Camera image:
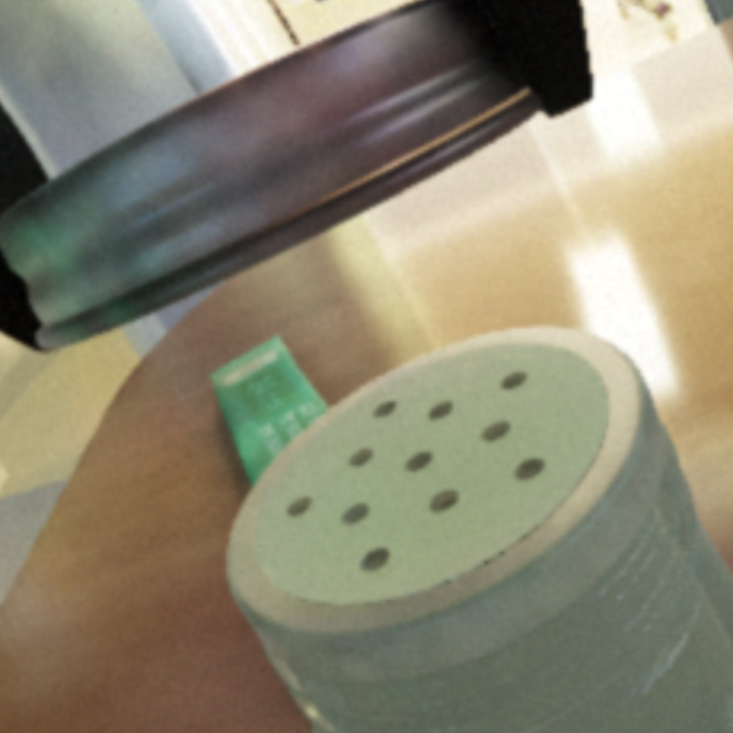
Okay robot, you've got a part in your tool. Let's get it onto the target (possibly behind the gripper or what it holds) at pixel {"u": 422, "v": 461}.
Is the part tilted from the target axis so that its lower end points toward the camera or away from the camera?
Toward

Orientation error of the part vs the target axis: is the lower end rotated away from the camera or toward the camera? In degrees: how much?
Toward, 11.2°

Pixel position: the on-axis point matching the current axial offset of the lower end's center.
x=297, y=237

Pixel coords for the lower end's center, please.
x=295, y=222

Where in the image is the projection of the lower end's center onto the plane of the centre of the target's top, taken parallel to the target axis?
x=416, y=437

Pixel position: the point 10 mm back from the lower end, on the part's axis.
x=237, y=108

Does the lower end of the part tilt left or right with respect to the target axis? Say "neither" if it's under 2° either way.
Left

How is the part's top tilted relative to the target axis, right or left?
Right

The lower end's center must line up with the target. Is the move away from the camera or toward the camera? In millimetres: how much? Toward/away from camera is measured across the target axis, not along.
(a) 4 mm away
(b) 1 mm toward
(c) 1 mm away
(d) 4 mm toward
d

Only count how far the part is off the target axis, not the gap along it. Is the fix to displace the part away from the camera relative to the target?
No

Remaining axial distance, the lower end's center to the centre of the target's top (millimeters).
22 mm
